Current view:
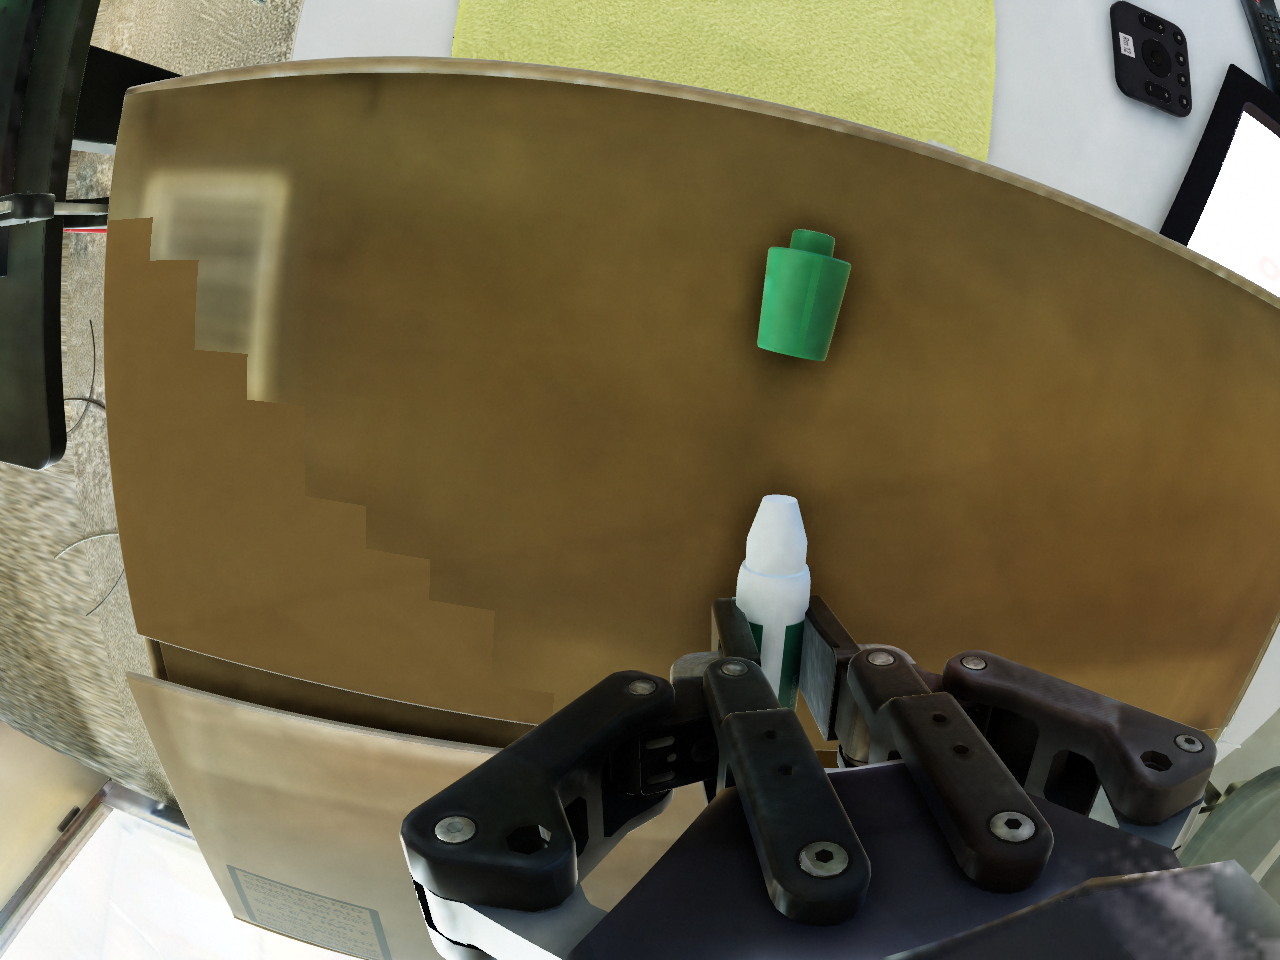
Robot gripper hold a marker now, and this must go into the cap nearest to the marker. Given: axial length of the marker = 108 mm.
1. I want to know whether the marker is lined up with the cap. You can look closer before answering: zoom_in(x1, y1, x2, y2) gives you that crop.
zoom_in(610, 230, 1040, 660)
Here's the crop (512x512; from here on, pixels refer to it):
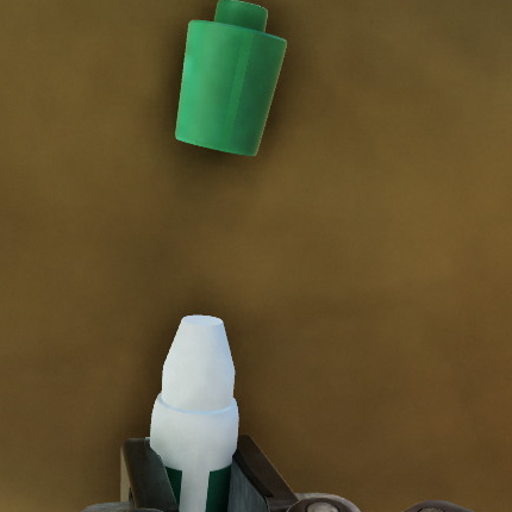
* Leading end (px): (202, 320)
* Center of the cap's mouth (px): (215, 146)
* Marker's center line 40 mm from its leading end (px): (187, 503)
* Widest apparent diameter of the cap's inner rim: 75 px
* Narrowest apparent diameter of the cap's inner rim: 5 px
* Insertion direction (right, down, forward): [0.17, -0.94, -0.30]
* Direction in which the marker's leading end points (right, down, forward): [0.01, -0.97, -0.23]
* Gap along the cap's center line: 33.1 mm
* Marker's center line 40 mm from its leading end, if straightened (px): (156, 494)
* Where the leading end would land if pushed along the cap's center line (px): (240, 154)
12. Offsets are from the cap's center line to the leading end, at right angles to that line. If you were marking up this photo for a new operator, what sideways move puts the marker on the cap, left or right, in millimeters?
Left, 5.0 mm
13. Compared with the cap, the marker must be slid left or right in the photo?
Left
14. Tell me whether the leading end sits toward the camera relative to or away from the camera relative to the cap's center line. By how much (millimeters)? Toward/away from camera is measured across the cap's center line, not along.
Unclear from this view: somewhere between 10.0 mm toward and 3.0 mm away. I'd look again from closer, or from another side.
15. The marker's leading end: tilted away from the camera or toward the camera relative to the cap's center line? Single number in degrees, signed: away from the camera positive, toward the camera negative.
2
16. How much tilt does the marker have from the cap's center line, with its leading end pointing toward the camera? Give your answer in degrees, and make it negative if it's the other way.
-2
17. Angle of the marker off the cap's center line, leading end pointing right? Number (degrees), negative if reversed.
-10
